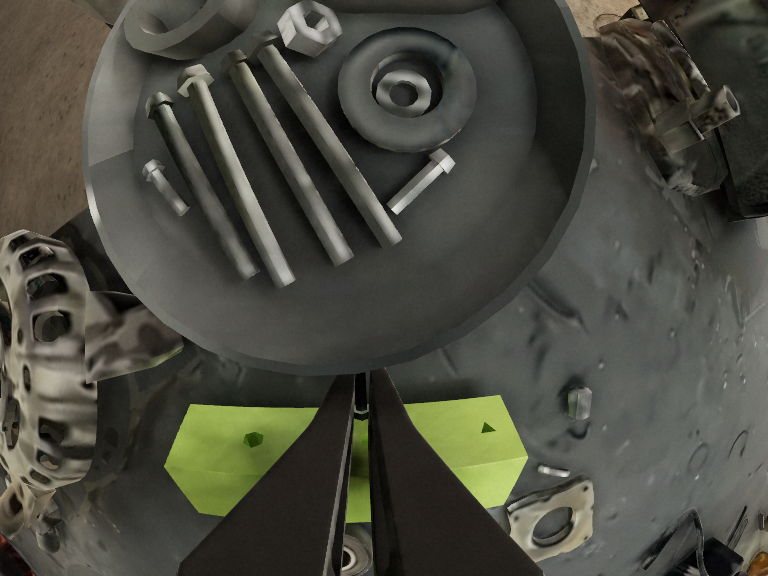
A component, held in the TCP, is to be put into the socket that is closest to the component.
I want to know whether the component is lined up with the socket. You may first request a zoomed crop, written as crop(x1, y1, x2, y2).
crop(300, 330, 430, 460)
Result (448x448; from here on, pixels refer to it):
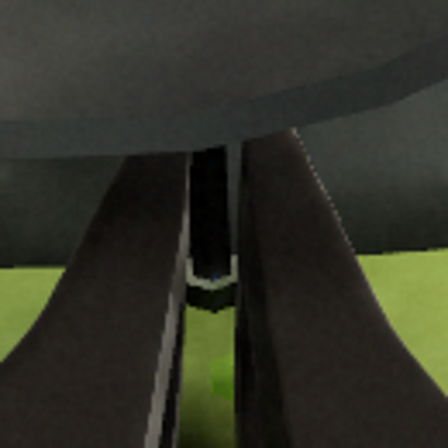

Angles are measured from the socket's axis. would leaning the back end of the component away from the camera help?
no

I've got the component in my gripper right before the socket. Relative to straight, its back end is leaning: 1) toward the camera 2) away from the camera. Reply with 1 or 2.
2

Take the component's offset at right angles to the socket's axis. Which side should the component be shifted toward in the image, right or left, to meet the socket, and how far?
Right, 3 mm

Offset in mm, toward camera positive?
-2 mm

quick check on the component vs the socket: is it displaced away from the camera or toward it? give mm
away from the camera, 2 mm
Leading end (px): (213, 296)
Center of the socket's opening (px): (244, 377)
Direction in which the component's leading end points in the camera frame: [0.02, 0.97, 0.24]
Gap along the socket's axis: 10 mm
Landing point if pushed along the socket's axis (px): (217, 360)
